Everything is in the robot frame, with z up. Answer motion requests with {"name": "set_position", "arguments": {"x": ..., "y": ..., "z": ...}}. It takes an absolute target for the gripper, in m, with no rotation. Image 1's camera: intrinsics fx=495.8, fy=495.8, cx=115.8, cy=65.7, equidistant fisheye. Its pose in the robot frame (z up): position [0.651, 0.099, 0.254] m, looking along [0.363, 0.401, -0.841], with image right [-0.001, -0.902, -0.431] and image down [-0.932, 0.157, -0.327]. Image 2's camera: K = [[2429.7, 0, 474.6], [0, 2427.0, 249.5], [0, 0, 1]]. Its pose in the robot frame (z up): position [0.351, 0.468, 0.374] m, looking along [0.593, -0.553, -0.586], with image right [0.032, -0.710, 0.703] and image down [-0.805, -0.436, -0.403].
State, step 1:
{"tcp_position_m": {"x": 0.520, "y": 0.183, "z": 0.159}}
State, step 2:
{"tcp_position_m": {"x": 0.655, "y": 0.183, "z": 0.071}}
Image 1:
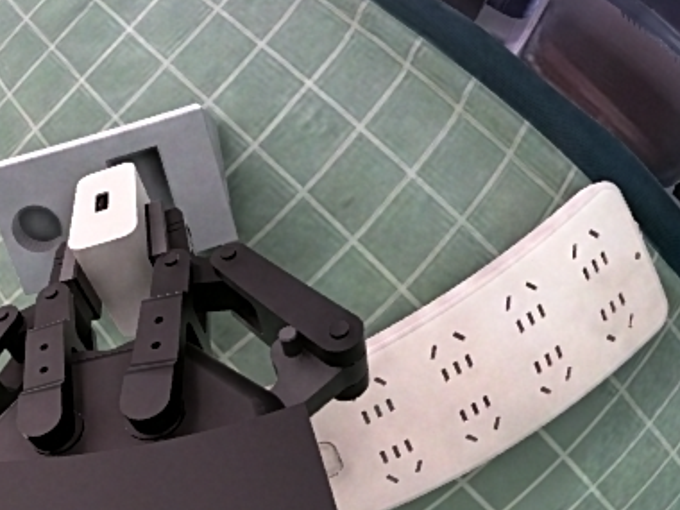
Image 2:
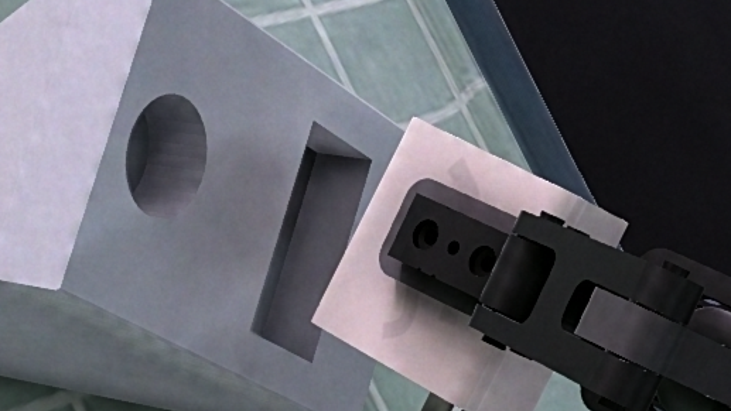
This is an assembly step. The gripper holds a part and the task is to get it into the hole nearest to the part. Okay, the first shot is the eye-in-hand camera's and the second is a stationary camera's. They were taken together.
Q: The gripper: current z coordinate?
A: 0.071 m
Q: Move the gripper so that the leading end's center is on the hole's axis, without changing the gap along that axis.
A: {"name": "set_position", "arguments": {"x": 0.654, "y": 0.175, "z": 0.067}}
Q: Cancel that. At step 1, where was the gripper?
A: {"x": 0.520, "y": 0.183, "z": 0.159}
